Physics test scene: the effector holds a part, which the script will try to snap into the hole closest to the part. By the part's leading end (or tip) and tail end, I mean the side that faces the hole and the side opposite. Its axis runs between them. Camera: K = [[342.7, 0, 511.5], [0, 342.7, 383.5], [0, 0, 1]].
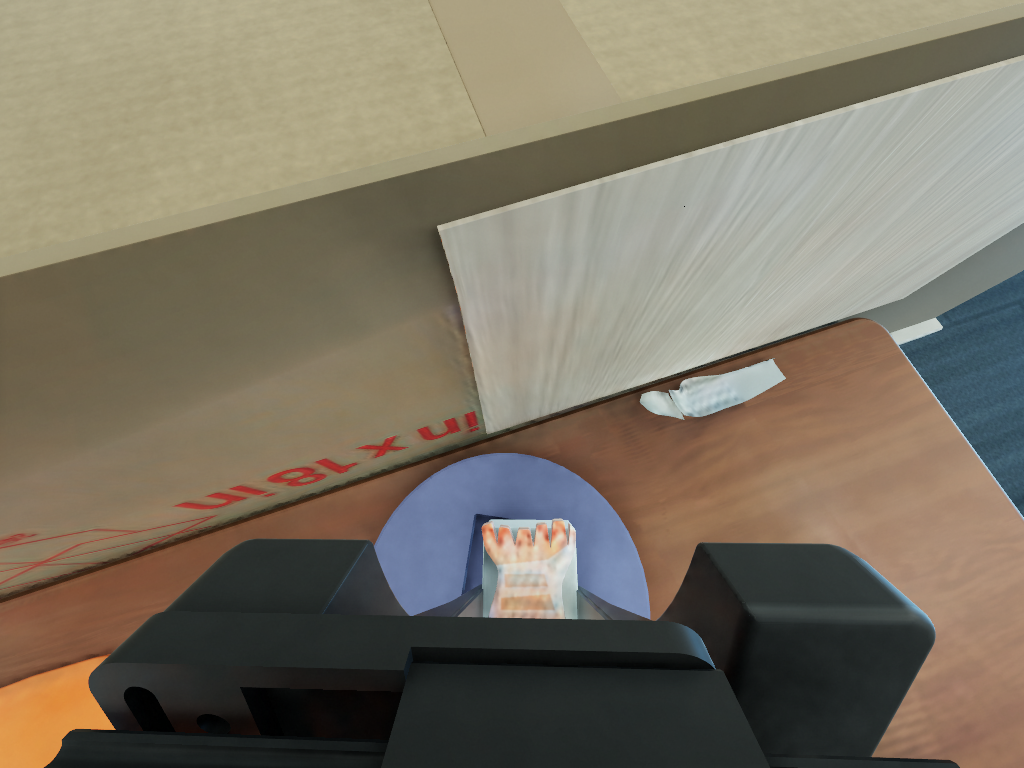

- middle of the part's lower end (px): (529, 601)
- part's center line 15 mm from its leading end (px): (529, 616)
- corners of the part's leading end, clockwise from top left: (489, 519), (568, 519), (575, 694), (486, 691)
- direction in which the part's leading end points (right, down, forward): [0.04, 0.23, 0.97]
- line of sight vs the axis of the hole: 14.3 degrees
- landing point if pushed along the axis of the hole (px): (528, 594)
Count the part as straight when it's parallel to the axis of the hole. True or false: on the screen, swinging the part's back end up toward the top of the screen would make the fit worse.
False
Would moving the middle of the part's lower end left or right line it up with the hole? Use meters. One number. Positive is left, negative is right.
0.0116
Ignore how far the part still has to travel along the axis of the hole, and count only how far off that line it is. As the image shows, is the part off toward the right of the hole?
Yes
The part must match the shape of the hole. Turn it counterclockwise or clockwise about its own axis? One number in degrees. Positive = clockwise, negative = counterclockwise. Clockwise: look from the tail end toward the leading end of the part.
7.8
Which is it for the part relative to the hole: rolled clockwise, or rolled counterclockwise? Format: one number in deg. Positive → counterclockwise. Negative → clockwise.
7.8
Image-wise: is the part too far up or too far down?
Too far up
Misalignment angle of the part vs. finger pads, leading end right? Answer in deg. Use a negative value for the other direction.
-0.2
